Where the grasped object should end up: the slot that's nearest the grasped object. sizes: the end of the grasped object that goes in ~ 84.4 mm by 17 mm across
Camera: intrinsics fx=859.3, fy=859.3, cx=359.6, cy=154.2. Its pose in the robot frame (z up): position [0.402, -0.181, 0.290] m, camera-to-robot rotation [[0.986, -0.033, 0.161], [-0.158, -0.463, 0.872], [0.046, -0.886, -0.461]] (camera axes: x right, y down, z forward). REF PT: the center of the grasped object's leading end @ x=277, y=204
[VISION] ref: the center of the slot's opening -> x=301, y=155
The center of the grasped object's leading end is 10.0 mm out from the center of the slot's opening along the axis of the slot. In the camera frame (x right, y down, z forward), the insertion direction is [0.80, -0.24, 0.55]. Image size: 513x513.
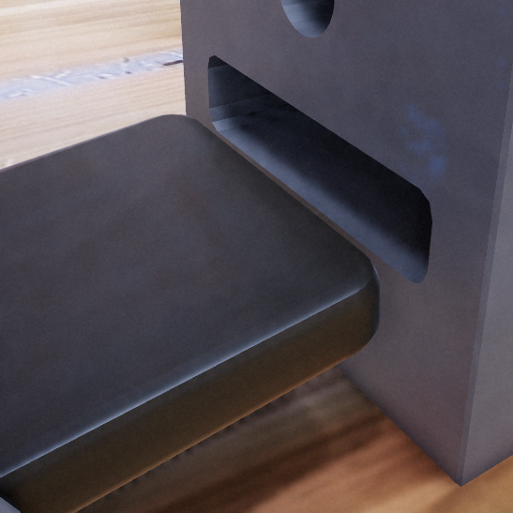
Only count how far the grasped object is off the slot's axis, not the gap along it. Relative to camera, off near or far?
Near
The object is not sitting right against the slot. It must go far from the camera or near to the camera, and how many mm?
Far from the camera, by 1.0 mm.
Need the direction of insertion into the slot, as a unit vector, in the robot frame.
[0.89, 0.46, 0.00]
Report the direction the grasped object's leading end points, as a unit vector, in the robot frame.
[0.88, 0.47, 0.10]
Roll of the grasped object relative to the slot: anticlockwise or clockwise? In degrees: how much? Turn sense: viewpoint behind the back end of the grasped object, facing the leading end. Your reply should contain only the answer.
clockwise, 1°
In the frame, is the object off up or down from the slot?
down
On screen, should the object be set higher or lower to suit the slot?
higher
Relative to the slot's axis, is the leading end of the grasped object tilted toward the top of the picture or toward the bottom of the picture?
up
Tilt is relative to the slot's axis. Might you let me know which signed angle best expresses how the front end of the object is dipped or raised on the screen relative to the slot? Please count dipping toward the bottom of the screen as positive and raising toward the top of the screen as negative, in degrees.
-5°
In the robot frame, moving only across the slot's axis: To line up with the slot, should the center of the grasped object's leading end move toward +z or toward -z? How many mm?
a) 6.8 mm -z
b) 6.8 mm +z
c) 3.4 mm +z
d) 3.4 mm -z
b
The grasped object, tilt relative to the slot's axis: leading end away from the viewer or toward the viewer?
toward
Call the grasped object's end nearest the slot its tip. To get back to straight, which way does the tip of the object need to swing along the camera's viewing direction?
Away from the camera
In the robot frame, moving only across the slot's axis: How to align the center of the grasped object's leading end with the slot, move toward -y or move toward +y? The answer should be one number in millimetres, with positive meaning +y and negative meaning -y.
5.1
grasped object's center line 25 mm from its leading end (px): x=174, y=248
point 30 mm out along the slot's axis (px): x=180, y=190
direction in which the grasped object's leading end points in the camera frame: [0.80, -0.33, 0.51]
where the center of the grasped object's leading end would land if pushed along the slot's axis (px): x=315, y=192
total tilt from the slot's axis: 6°
